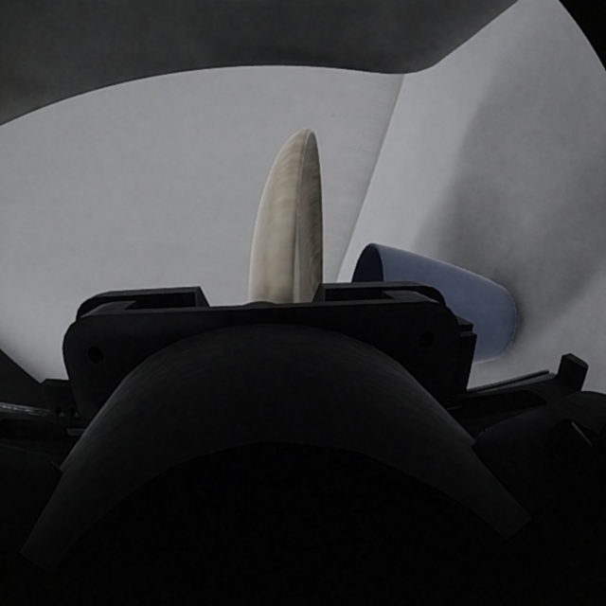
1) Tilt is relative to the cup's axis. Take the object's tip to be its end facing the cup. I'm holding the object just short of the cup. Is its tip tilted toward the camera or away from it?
Toward the camera.
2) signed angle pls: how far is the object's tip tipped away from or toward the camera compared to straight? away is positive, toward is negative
-11°
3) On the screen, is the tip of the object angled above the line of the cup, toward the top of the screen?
Yes
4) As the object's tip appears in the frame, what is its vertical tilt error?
Tip tilted up
